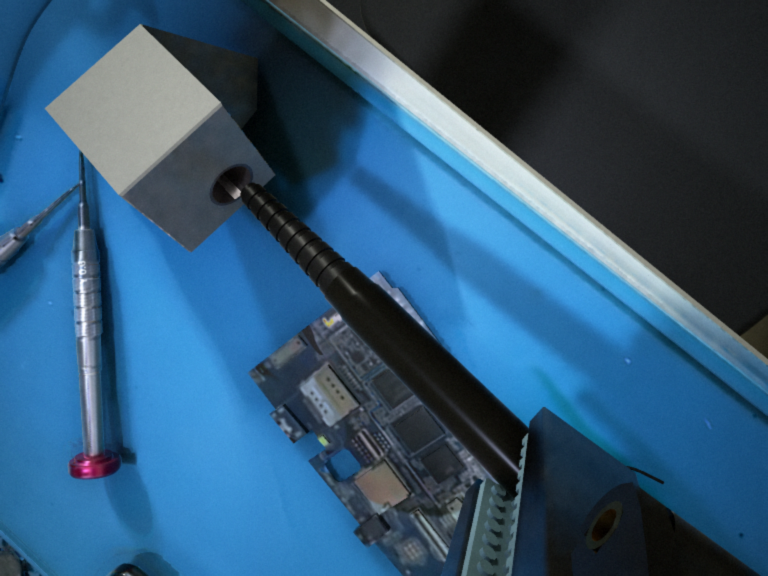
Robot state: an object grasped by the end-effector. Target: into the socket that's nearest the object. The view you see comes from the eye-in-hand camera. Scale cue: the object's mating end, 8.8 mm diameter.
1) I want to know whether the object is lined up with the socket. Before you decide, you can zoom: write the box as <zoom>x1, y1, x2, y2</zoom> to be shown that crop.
<zoom>180, 120, 330, 270</zoom>
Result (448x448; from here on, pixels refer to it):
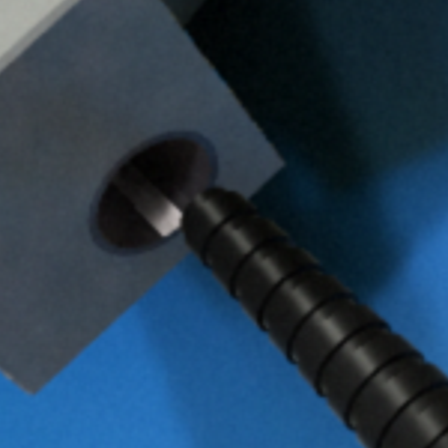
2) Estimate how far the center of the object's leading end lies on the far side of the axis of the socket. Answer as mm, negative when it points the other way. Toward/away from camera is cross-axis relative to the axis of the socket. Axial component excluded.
2.5
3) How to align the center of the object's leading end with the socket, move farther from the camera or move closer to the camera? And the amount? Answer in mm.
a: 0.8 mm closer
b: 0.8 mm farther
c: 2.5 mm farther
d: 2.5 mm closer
d
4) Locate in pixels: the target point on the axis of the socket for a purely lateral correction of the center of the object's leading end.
[173, 213]
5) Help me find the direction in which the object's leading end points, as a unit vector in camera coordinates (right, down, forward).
[-0.68, -0.66, 0.33]
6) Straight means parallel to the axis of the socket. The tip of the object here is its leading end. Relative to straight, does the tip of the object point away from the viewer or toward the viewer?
toward
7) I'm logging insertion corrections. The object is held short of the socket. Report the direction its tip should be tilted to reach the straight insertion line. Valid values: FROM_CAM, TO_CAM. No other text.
FROM_CAM
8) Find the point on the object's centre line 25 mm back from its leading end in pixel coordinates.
[393, 399]
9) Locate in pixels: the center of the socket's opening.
[154, 194]
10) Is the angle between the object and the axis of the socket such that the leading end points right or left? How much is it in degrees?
left, 1°
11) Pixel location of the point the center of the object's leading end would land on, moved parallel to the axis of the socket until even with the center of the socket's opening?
[184, 190]
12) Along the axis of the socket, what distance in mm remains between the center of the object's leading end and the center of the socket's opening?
2.7 mm
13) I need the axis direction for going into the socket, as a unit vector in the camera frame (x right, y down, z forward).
[-0.65, -0.65, 0.39]
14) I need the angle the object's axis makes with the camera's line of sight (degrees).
58°
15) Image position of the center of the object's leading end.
[203, 209]
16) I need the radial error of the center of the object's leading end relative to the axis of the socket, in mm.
3.2 mm
